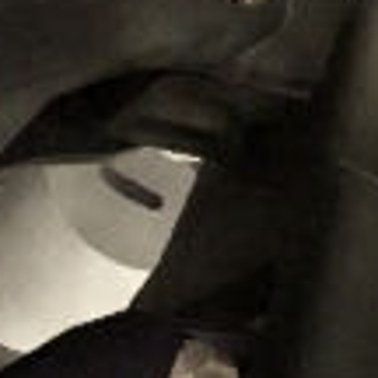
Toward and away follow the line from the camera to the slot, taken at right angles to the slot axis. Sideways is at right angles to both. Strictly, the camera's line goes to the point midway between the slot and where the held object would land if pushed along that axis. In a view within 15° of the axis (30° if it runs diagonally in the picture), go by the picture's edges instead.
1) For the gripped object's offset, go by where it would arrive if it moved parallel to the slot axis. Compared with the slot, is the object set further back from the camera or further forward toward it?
Further forward

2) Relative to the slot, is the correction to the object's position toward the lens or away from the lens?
Away from the lens
